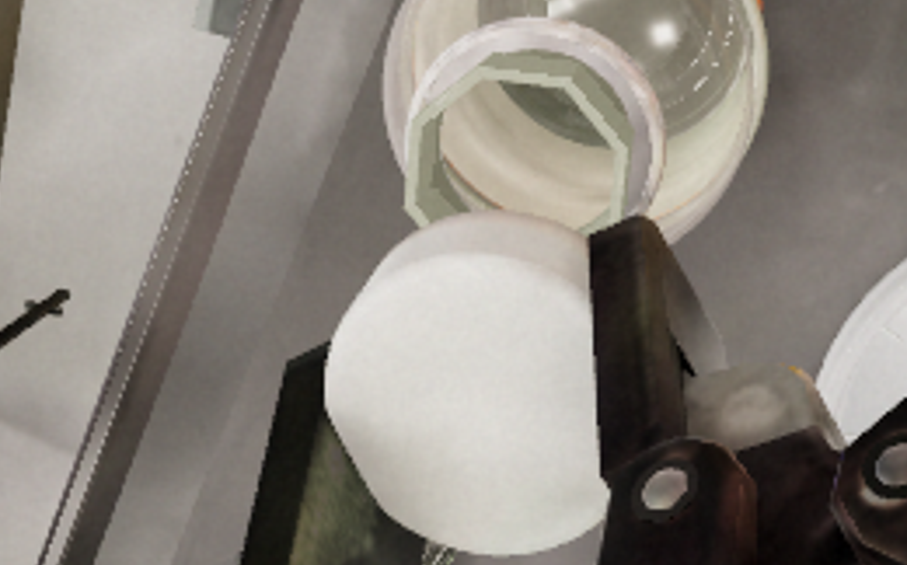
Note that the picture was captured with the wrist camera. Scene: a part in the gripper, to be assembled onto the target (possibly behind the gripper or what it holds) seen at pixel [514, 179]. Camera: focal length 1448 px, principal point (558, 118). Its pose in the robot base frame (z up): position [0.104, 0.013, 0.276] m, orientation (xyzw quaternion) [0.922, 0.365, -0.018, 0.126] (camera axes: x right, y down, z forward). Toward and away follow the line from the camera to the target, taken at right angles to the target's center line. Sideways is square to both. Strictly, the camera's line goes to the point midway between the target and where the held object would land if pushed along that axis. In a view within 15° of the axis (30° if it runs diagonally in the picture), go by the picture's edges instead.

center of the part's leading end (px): (506, 355)
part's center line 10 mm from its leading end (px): (487, 394)
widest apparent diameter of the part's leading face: 311 px
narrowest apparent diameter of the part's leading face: 278 px
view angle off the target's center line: 18°
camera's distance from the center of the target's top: 17.9 cm
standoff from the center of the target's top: 21 mm
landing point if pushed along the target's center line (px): (533, 291)
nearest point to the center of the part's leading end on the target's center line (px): (484, 229)

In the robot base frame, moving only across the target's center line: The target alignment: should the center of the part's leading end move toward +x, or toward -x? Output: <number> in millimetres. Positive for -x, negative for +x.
+11

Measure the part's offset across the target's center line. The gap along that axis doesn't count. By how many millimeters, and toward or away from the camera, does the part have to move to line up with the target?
12 mm toward the camera.

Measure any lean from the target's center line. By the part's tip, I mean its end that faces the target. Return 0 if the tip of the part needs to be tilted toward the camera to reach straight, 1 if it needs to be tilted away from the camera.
1

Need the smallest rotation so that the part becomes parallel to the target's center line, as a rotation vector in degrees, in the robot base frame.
[-3, 0, 0]

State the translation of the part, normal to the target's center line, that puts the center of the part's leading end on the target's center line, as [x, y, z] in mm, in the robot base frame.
[-11.5, 9.1, 0.0]

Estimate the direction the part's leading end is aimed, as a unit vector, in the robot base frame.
[0.00, 0.06, -1.00]
